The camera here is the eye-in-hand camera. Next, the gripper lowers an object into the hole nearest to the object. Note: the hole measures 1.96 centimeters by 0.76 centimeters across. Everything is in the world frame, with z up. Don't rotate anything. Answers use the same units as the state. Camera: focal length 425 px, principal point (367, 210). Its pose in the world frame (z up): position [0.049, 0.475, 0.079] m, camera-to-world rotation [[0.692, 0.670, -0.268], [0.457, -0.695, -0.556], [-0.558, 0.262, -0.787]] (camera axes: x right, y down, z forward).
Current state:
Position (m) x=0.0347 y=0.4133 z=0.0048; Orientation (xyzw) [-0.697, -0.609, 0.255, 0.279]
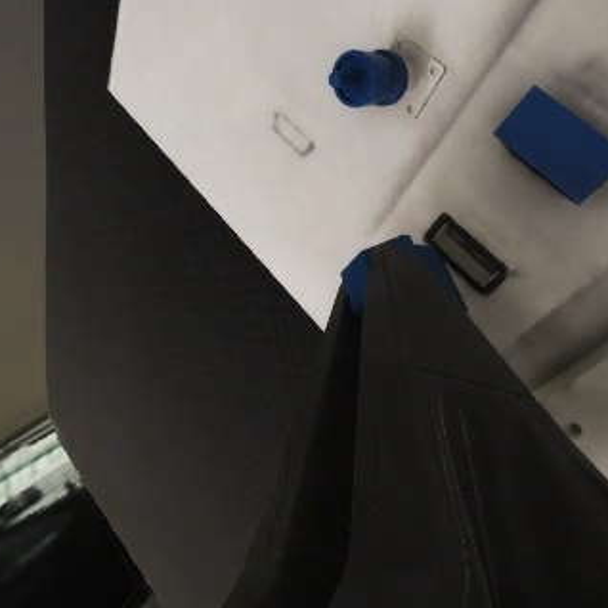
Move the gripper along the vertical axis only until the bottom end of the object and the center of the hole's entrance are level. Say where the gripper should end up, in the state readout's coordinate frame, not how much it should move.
x=0.0347 y=0.4133 z=-0.0108
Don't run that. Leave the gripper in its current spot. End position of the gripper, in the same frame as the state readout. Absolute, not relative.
x=0.0347 y=0.4133 z=0.0048
